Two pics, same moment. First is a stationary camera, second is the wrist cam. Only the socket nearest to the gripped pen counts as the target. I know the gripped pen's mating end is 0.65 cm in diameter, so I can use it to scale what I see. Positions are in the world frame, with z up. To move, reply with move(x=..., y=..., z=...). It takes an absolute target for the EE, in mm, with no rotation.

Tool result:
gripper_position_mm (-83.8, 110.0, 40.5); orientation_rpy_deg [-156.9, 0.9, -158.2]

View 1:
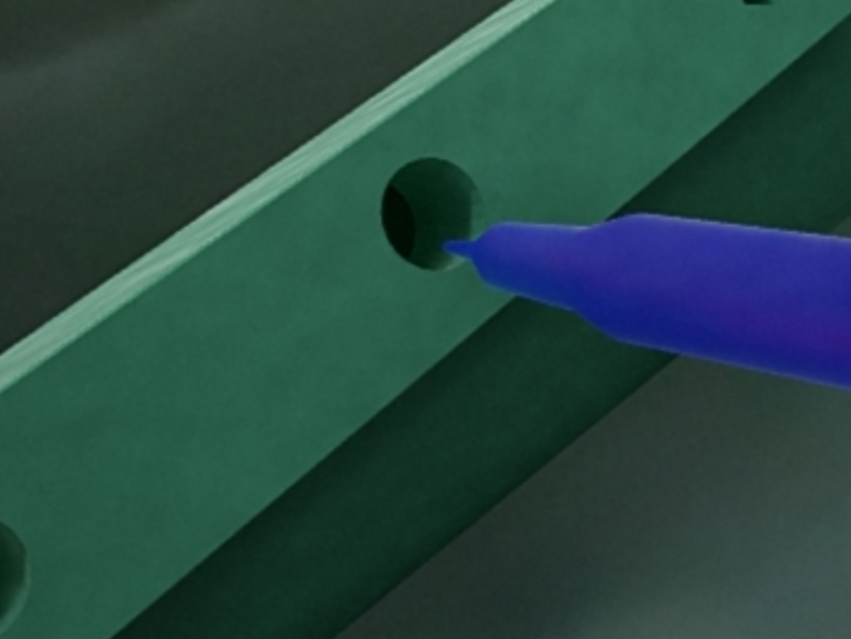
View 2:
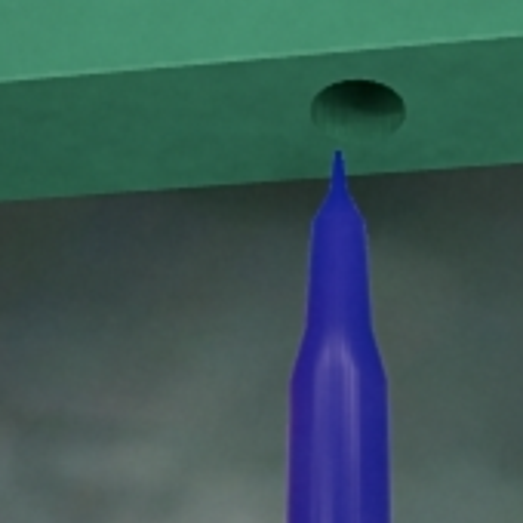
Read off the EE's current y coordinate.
110.0 mm
